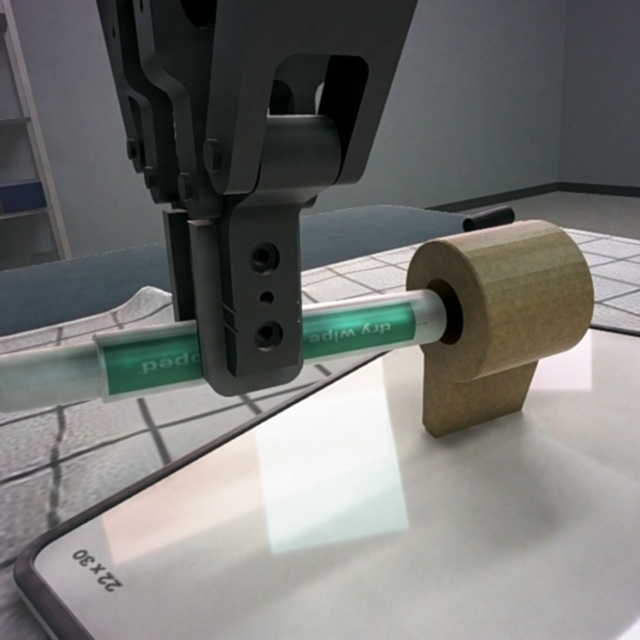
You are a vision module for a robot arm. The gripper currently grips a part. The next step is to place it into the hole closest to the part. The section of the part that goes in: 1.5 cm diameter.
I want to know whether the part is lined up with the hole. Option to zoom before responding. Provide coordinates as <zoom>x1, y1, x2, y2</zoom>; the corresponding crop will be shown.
<zoom>290, 200, 510, 420</zoom>
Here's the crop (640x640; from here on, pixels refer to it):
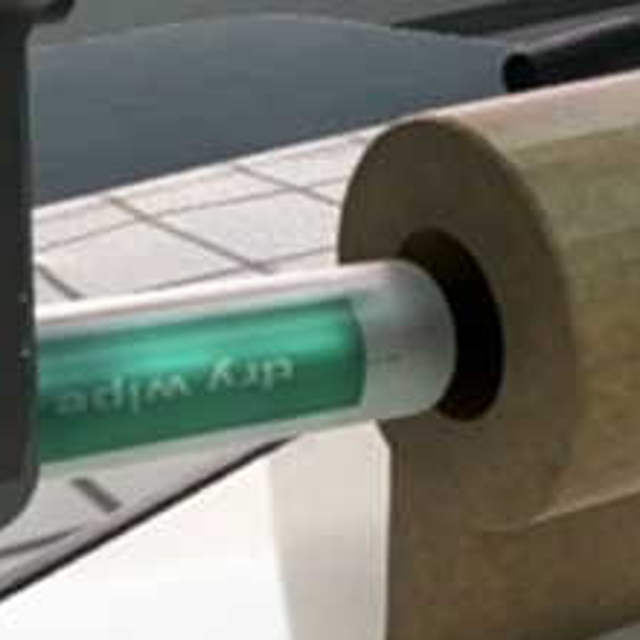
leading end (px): [412, 335]
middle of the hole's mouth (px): [444, 325]
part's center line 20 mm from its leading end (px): [236, 363]
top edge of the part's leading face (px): [397, 259]
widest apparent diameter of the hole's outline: 200 px
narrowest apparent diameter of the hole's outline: 107 px
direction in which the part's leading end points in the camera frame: [0.89, -0.13, 0.44]
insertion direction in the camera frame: [0.92, -0.21, 0.34]
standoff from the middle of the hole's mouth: 0.1 cm
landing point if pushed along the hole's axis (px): [422, 332]
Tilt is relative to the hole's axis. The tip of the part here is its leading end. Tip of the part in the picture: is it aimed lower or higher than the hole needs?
lower
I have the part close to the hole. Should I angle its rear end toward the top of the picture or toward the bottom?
Bottom
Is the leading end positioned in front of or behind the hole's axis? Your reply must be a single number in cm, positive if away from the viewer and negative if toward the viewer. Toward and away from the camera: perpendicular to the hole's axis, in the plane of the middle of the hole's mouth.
0.4
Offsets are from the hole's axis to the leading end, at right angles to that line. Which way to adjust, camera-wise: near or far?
Near.
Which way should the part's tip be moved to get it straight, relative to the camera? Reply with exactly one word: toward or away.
toward
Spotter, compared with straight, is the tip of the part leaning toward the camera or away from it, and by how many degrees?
Away from the camera, 7°
